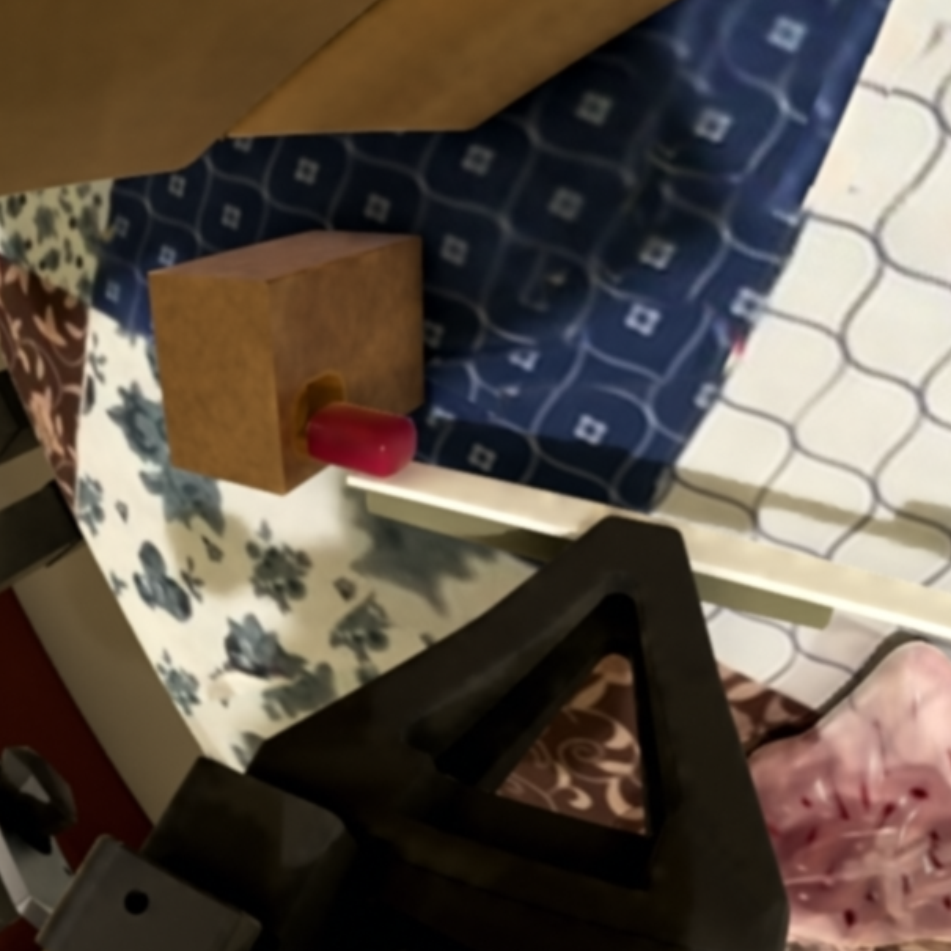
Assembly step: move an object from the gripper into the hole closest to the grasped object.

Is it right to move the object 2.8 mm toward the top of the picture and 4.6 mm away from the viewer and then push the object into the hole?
No. Swing the object's rear end 3 degrees toward the top of the picture, pivoting on its leading end. Then make that move, and push it straight in.

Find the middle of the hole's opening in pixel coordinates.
(319, 415)

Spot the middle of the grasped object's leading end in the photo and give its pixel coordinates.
(321, 428)

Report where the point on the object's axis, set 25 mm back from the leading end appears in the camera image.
(424, 456)

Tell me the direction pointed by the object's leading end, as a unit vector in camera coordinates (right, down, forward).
[-0.91, -0.21, 0.36]

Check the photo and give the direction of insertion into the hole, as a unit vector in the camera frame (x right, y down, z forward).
[-0.91, -0.15, 0.37]

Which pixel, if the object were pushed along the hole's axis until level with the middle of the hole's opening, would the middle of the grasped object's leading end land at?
(305, 425)
